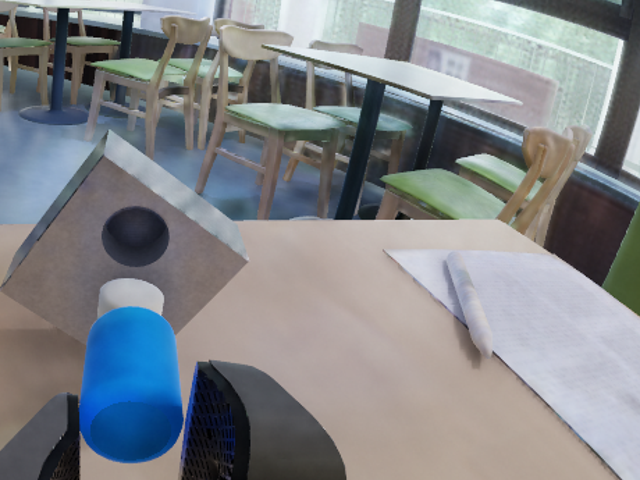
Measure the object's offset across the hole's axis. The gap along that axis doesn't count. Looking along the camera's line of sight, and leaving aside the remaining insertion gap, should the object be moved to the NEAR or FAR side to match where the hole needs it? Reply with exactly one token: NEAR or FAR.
NEAR
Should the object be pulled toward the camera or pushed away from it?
pulled
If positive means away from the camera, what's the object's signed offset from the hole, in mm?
+1.9 mm
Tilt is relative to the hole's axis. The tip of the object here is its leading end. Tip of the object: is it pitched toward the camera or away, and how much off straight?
Away, 4.1°
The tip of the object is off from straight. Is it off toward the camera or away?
away
